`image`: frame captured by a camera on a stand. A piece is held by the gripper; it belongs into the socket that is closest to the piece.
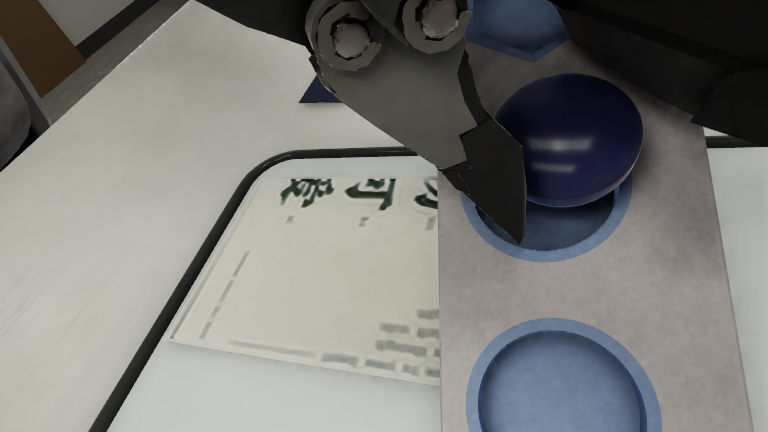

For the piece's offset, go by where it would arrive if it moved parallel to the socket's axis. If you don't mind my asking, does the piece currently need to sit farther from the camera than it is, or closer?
closer

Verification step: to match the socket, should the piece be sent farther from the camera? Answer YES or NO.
NO

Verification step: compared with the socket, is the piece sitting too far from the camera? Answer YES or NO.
YES

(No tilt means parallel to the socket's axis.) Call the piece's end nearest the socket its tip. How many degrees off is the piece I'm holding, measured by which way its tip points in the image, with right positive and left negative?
2.1°

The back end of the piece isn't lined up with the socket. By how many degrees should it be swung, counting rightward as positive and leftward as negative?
+2.1°

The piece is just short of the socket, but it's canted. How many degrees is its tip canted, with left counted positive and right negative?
-2.1°

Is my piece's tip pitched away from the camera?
No.

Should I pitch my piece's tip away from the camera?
Yes.

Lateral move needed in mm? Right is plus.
-4 mm
